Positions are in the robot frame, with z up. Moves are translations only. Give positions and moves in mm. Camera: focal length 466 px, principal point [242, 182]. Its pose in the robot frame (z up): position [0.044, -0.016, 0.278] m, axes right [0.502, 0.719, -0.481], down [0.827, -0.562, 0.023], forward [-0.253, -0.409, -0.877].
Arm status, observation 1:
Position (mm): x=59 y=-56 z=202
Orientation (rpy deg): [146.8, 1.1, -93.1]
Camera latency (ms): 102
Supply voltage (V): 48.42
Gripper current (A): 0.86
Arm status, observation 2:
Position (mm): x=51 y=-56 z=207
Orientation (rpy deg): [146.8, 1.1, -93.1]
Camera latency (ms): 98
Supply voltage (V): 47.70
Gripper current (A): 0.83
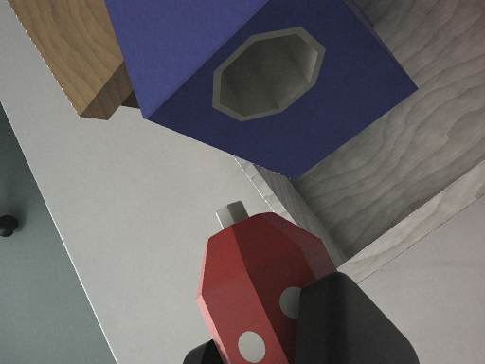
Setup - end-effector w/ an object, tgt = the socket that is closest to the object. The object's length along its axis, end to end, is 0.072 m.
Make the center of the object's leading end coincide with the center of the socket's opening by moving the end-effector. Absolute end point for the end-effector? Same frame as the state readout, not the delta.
x=26 y=-44 z=182
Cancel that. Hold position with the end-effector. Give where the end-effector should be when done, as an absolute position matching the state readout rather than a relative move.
x=51 y=-56 z=207
